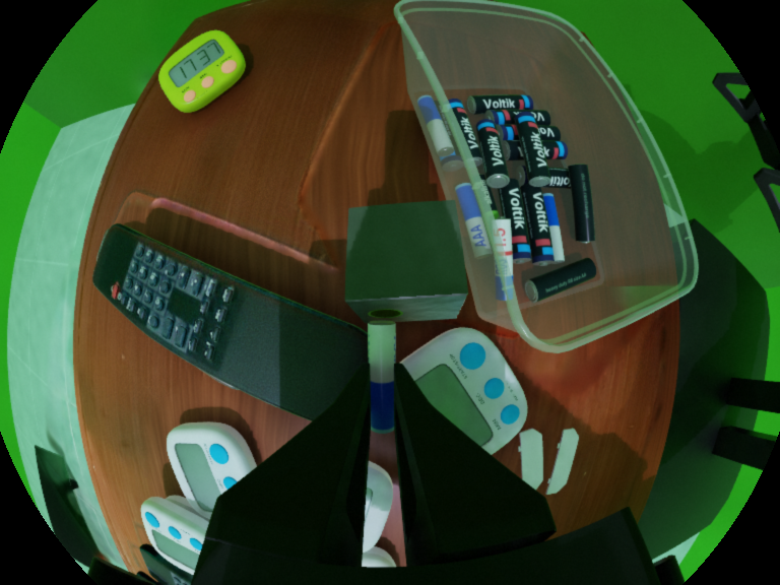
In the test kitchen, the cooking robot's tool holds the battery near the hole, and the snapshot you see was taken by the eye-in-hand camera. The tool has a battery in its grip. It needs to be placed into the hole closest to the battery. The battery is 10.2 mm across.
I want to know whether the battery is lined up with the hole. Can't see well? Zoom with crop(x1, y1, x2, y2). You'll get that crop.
crop(310, 290, 460, 440)
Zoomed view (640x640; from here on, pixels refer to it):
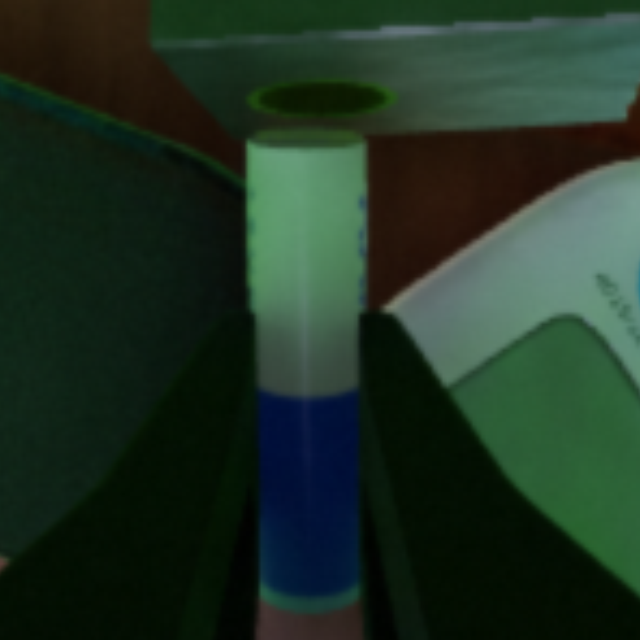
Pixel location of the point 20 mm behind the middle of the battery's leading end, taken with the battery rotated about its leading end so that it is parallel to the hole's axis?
(309, 367)
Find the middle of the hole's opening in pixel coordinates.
(322, 99)
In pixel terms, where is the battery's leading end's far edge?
(306, 126)
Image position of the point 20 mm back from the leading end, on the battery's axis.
(308, 354)
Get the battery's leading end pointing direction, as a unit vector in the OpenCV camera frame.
[0.00, -1.00, -0.04]
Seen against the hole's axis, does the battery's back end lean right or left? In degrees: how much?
1° left
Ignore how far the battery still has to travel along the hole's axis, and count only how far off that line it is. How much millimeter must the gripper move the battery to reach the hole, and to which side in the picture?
1.5 mm to the right
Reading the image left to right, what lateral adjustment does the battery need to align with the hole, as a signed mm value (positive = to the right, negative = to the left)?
+1.5 mm
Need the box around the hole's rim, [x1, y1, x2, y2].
[257, 82, 387, 115]
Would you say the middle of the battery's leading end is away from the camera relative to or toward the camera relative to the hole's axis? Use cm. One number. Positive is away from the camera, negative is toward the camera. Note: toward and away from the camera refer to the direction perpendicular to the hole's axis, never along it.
-0.19
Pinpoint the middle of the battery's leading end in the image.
(306, 134)
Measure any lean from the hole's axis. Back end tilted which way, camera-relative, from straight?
Away from the camera.
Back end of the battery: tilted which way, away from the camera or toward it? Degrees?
Away from the camera, 21°
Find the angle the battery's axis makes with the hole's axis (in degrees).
21
